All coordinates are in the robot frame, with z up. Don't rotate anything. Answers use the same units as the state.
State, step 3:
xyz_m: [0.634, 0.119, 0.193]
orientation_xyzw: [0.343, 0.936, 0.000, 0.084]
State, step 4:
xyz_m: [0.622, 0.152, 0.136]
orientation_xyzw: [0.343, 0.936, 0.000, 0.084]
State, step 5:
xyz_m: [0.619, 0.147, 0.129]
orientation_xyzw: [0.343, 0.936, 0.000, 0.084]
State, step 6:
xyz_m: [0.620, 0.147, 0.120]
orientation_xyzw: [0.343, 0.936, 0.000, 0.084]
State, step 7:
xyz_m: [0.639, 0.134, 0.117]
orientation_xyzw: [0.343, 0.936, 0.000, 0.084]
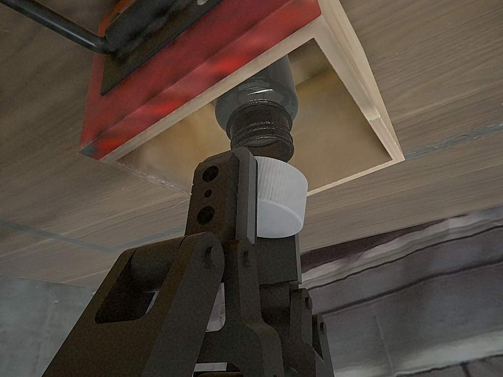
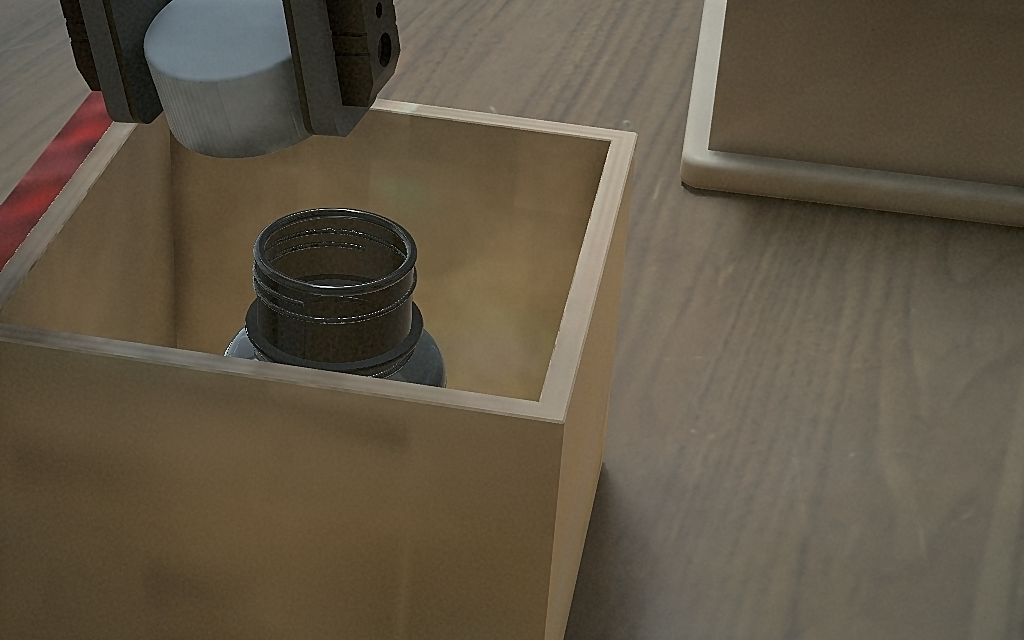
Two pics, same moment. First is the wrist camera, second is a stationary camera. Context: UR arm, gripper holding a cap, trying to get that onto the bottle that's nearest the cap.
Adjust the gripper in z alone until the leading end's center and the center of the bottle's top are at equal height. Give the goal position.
[0.639, 0.134, 0.092]
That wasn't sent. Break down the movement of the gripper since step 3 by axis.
[0.005, 0.015, -0.076]
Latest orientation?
[0.343, 0.936, 0.000, 0.084]
